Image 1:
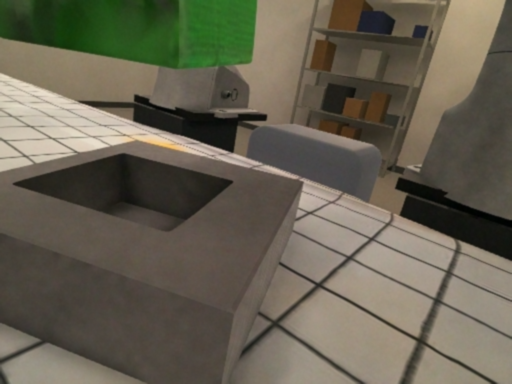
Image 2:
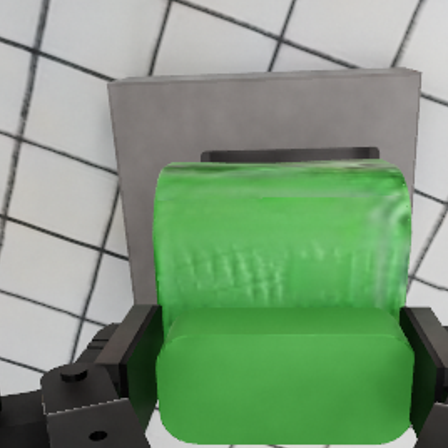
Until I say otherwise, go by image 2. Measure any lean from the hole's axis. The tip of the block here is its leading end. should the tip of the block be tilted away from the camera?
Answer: no
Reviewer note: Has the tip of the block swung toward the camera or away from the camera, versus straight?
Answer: The tip has swung 5° away from the camera.
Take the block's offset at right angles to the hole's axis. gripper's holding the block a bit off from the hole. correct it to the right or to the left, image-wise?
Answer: to the right
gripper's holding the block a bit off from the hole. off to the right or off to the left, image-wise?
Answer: to the left
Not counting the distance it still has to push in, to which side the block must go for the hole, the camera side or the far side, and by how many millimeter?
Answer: To the far side, 8.1 mm.
